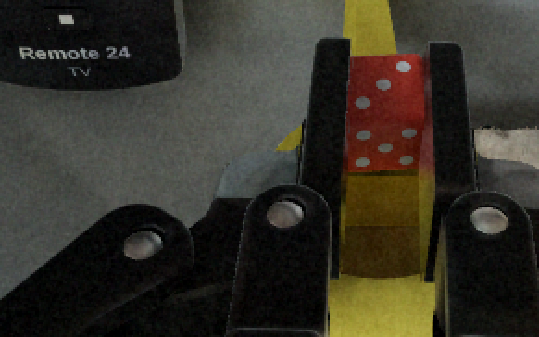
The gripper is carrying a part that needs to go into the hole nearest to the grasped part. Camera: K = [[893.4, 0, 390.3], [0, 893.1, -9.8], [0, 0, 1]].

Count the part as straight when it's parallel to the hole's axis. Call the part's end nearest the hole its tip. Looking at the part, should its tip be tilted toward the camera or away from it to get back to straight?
toward
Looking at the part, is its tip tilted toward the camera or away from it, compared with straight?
away
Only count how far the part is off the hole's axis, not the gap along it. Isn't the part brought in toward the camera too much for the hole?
No
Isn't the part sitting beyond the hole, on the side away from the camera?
Yes
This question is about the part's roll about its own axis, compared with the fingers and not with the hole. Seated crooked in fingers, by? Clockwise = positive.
-6.2°
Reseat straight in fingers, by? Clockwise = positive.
+6.2°
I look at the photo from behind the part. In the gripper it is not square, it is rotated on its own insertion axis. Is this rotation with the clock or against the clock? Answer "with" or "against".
against
